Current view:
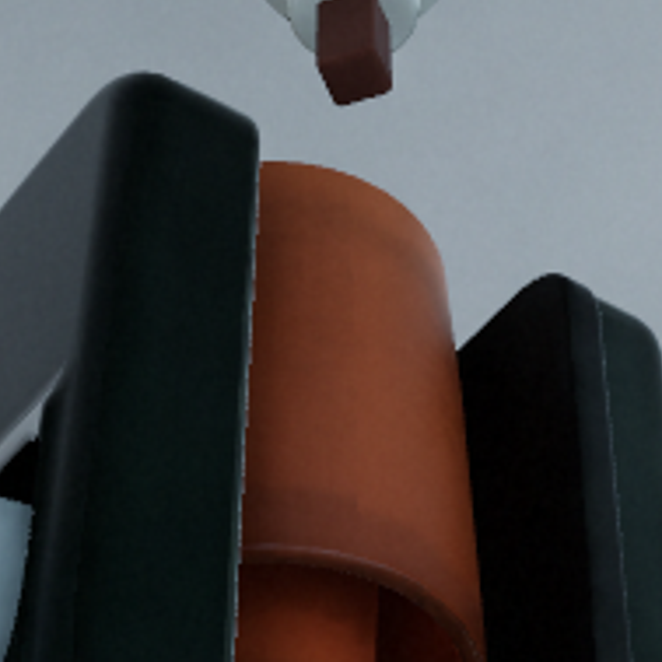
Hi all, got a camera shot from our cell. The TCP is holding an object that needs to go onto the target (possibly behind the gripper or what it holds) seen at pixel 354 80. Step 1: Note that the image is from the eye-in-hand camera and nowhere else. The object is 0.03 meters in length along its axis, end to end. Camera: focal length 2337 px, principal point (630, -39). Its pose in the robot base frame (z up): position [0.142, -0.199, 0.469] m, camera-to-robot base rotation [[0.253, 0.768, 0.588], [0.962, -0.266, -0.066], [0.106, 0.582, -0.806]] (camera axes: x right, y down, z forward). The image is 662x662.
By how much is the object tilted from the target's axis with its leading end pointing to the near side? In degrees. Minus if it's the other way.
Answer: -1
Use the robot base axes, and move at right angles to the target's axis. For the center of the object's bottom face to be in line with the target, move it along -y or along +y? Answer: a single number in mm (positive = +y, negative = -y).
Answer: +4.7
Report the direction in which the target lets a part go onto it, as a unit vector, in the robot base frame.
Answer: [0.00, 0.00, -1.00]
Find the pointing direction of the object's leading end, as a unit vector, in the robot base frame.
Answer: [0.01, 0.00, -1.00]
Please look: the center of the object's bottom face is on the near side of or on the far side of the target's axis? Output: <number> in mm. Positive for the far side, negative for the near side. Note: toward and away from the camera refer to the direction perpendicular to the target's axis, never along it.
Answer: +1.8
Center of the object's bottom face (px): (272, 291)
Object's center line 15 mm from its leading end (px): (267, 511)
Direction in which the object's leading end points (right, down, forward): [-0.11, -0.57, 0.81]
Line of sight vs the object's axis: 43°
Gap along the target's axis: 15.4 mm
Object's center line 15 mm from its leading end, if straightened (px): (266, 513)
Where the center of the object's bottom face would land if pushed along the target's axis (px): (277, 104)
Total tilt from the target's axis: 1°
